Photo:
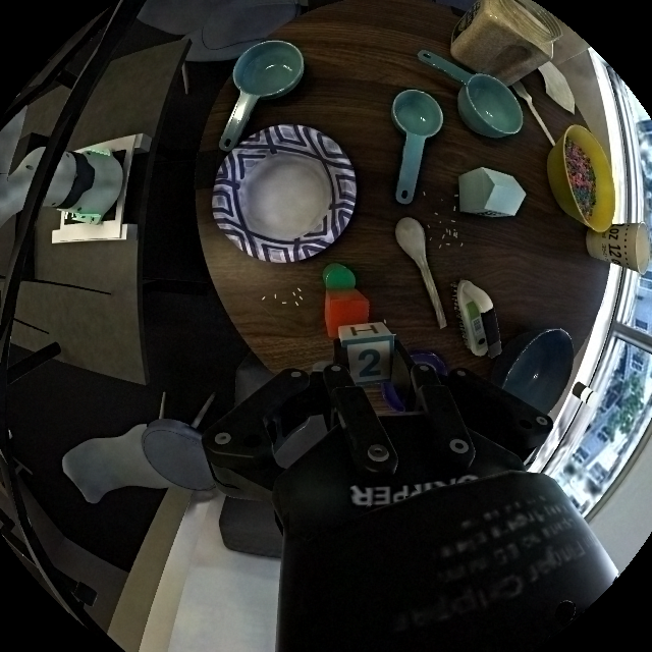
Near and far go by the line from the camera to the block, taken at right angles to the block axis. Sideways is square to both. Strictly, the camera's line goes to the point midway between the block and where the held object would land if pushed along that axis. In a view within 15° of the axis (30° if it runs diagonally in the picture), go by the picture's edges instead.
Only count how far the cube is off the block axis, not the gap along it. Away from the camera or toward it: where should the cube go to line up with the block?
Toward it
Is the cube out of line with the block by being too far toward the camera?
No
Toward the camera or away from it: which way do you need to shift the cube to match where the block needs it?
Toward
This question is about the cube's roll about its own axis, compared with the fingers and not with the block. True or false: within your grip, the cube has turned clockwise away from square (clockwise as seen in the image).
False
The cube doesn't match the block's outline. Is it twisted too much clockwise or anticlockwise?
anticlockwise
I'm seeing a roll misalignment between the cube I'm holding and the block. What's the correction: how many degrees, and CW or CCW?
8° CW
